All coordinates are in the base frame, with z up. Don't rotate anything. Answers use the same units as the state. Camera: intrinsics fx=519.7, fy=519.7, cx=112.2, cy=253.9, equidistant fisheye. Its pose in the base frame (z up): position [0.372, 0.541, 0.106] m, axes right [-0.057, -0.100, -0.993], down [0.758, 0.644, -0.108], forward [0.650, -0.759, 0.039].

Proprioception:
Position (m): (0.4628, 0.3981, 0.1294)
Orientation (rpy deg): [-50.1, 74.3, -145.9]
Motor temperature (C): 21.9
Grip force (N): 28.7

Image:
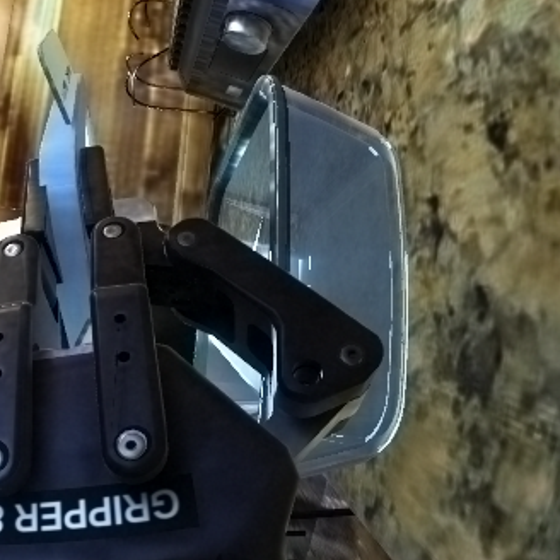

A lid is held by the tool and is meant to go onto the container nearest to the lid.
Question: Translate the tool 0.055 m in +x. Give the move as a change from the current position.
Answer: (0.0550, 0.0000, 0.0000)
